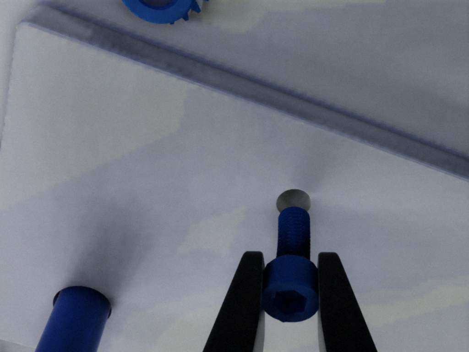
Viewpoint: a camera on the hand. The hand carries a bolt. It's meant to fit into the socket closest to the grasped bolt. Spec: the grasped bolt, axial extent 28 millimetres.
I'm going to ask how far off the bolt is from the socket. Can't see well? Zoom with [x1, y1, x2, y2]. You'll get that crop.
[190, 150, 380, 340]
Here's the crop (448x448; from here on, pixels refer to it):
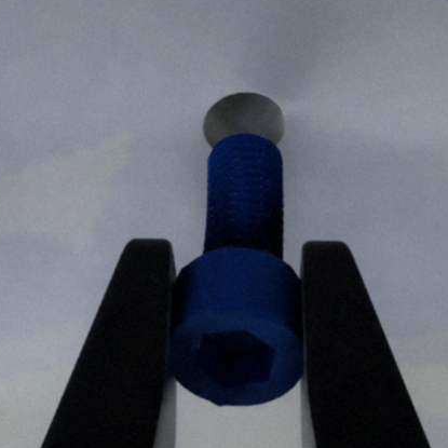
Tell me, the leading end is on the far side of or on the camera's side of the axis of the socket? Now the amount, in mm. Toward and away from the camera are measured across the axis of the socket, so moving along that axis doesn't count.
Camera's side, 1 mm
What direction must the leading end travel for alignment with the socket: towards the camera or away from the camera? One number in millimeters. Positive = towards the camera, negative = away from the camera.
-1
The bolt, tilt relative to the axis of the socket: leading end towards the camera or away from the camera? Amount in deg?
Towards, 1 degree
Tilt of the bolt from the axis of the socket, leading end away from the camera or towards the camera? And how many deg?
Towards, 1 degree
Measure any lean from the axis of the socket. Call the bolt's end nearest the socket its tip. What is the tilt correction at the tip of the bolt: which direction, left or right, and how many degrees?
Left, 6°
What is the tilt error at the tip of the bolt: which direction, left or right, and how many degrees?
Right, 6°
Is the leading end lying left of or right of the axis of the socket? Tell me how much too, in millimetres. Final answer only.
0 mm
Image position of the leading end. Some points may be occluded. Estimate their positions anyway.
(245, 159)
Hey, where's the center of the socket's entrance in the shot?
(244, 126)
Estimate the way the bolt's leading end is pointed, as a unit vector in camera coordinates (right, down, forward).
[0.12, -0.56, 0.82]
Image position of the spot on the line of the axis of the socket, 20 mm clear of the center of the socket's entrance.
(258, 247)
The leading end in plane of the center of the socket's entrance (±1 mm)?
No
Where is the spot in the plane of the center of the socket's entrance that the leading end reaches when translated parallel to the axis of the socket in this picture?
(241, 121)
